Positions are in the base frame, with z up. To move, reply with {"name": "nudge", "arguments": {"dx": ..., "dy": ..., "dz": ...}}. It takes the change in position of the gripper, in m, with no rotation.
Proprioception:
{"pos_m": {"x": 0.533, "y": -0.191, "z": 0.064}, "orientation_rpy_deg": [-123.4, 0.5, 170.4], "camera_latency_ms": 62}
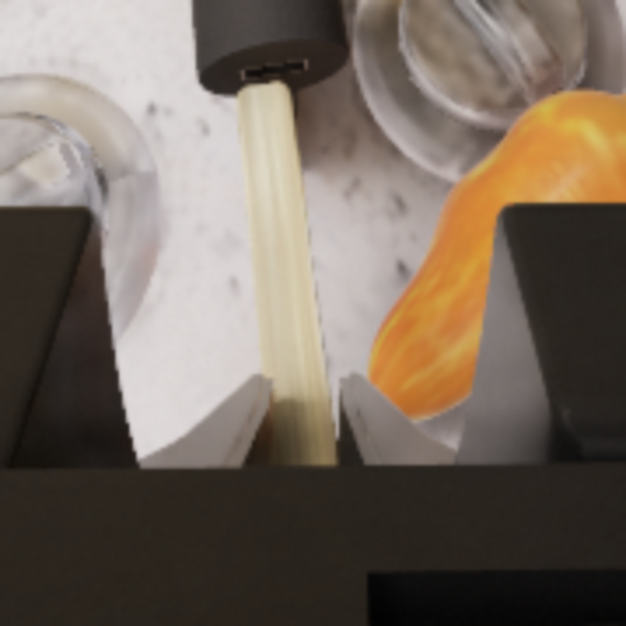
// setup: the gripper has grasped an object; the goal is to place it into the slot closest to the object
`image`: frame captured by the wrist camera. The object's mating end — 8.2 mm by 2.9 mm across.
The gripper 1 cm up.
{"name": "nudge", "arguments": {"dx": 0.000, "dy": 0.000, "dz": 0.010}}
